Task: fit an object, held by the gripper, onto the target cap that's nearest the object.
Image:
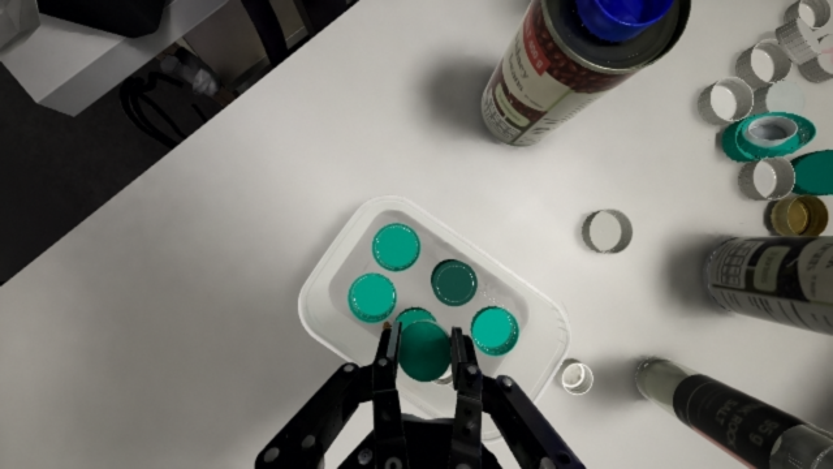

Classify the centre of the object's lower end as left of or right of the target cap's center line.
right
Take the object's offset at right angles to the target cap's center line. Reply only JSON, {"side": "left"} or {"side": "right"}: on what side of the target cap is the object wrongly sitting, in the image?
{"side": "right"}
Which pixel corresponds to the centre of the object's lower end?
(425, 348)
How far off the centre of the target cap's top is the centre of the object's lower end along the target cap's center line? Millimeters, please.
Can't tell exactly at this size: about 9 to 33 mm. A closer look would settle it.
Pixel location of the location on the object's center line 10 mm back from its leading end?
(423, 350)
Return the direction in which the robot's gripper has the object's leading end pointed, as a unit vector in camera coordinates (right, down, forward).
[0.19, 0.24, 0.95]
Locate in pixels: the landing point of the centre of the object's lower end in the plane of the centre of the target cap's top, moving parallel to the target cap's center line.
(423, 336)
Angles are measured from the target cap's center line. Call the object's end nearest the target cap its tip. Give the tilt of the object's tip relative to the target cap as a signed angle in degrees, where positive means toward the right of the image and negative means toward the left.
+11°
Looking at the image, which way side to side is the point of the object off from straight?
Right
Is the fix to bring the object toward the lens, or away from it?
Toward the lens, 3.9 mm.
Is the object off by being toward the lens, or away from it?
Away from the lens, 3.9 mm.
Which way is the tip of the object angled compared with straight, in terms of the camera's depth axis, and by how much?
Away from the camera, 15°
